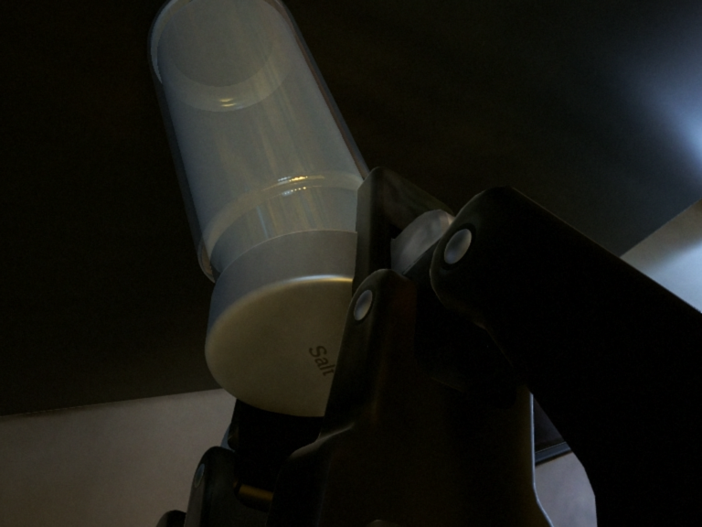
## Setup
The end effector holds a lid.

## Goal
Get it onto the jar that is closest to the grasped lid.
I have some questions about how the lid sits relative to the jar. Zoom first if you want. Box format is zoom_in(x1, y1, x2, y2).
zoom_in(140, 80, 530, 470)
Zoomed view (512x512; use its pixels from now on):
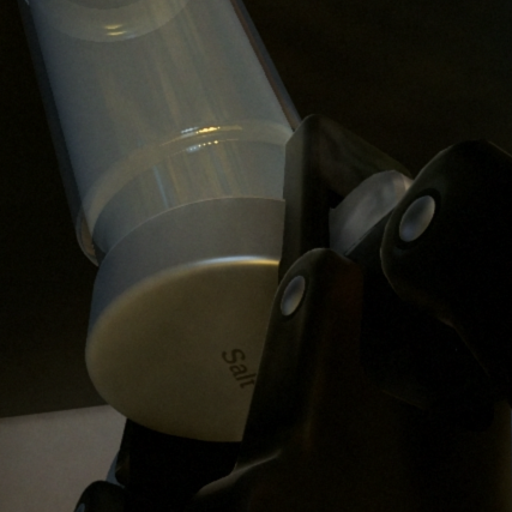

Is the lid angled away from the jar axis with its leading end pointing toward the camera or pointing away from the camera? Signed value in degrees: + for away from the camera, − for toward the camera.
17

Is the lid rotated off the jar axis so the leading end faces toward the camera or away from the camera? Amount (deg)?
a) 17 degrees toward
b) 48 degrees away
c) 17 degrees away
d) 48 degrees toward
c

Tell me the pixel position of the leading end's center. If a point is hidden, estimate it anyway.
[236, 299]

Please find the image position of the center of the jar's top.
[207, 219]

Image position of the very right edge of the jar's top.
[322, 177]

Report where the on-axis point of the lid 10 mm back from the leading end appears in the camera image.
[240, 349]

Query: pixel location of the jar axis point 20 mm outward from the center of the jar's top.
[245, 319]

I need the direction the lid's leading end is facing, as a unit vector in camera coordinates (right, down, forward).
[-0.09, -0.70, 0.71]

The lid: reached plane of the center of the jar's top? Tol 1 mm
No

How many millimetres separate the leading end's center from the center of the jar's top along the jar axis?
16.2 mm

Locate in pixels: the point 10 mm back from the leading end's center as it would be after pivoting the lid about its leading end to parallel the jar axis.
[257, 354]

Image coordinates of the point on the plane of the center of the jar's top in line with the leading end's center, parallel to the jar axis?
[206, 218]
